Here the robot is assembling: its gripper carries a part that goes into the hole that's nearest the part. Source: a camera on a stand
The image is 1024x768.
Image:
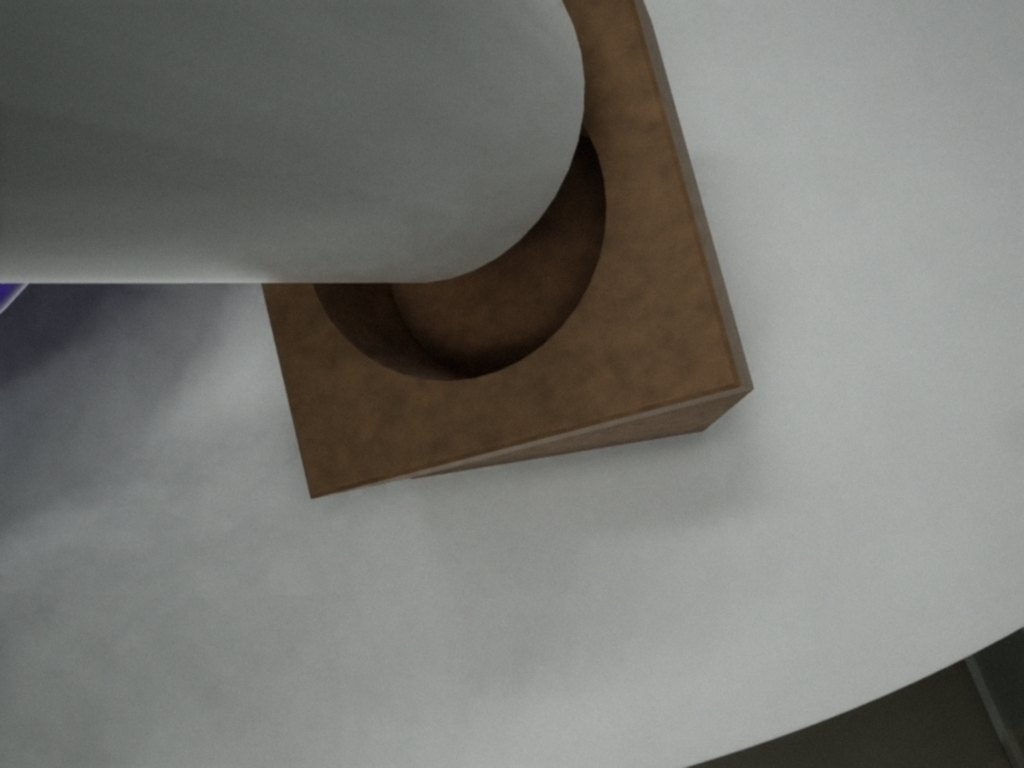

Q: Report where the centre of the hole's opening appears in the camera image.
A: [446, 219]
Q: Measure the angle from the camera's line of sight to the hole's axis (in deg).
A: 24.3°
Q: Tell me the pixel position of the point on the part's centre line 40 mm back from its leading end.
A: [244, 21]
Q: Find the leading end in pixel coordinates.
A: [418, 109]
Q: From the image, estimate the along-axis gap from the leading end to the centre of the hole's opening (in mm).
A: 24.6 mm
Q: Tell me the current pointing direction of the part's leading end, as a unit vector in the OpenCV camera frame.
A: [0.38, -0.04, 0.92]
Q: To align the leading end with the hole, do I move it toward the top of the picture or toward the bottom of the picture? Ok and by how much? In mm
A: Down, 11.6 mm
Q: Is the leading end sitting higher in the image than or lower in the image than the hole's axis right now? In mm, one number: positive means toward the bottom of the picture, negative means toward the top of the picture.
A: -11.6
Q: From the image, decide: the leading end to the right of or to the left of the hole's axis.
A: Right
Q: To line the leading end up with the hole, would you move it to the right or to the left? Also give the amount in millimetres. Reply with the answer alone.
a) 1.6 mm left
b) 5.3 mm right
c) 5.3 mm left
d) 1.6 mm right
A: c
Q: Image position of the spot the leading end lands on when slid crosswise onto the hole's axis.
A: [386, 188]
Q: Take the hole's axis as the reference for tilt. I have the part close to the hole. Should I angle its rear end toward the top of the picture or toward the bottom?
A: Top
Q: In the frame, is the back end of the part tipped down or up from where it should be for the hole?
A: down
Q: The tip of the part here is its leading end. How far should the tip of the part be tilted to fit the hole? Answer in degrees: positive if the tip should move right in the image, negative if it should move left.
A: -4.7°
